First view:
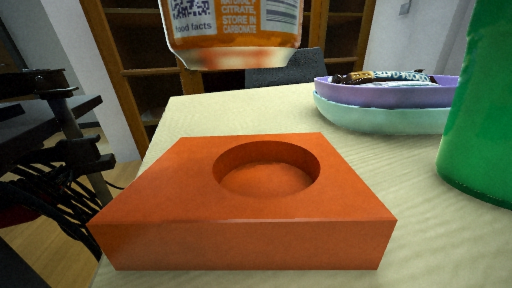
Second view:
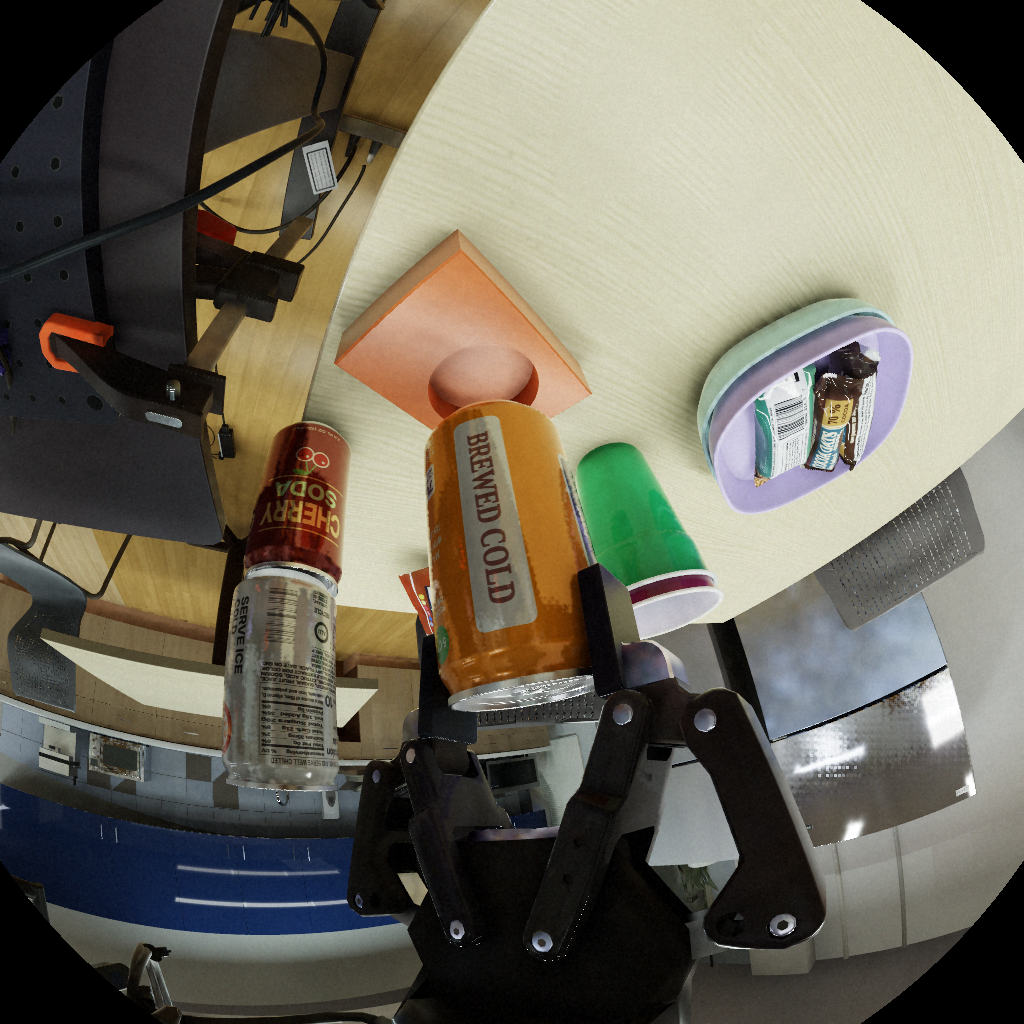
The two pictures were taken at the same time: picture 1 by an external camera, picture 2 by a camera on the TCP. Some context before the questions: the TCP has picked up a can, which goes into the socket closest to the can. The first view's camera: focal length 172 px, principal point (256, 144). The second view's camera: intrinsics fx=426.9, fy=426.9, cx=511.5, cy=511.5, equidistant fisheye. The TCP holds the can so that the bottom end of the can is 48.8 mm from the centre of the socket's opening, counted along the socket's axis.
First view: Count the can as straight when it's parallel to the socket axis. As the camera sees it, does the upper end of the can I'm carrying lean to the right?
Yes

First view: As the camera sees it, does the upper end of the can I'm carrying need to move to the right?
No

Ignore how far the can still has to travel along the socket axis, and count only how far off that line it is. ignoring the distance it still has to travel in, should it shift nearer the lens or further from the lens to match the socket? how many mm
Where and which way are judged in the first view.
nearer the lens, 7.3 mm

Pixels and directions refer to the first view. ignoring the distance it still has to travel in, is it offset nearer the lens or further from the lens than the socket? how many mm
further from the lens, 7.3 mm
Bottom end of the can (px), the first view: (237, 67)
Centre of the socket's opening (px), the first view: (265, 161)
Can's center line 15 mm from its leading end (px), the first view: (235, 30)
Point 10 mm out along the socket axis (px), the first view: (264, 145)
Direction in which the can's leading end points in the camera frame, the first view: [0.02, 0.91, 0.42]
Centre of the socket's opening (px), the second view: (483, 389)
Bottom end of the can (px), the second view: (489, 438)
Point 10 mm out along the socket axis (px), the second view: (485, 402)
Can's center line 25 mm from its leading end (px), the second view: (498, 485)
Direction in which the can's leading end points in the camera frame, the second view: [-0.16, -0.84, 0.53]
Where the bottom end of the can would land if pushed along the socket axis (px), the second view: (479, 370)
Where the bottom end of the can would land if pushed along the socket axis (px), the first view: (245, 156)
